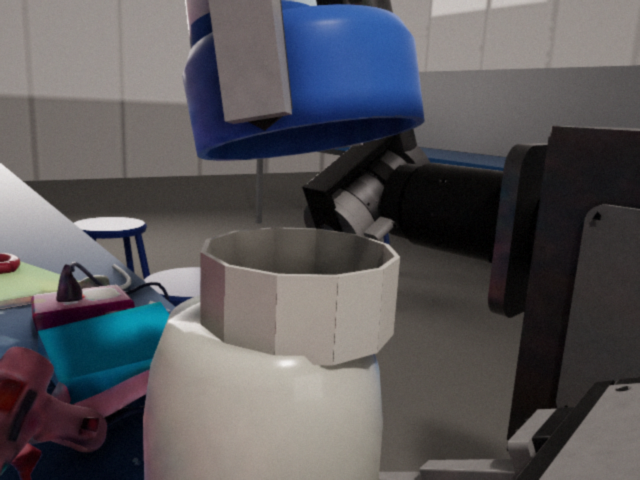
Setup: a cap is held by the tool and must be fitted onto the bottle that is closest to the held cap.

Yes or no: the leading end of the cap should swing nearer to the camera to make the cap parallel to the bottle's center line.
No
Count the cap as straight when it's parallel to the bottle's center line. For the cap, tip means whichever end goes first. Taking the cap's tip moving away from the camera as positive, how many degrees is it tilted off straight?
-10°
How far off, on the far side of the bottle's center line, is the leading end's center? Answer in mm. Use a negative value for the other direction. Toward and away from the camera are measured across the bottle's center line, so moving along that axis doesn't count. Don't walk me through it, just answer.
+2
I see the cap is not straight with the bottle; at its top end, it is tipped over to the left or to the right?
It is tipped to the left.
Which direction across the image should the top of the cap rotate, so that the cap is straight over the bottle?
Right
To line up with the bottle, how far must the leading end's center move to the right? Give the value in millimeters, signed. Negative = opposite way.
-2
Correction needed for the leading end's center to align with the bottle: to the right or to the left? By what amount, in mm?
Left, 2 mm
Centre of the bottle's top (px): [300, 247]
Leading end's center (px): [311, 140]
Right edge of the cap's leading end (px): [422, 124]
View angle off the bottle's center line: 76°
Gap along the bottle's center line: 29 mm
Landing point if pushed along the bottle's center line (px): [306, 246]
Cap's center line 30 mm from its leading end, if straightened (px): [316, 21]
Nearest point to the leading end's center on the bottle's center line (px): [304, 141]
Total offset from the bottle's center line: 2 mm
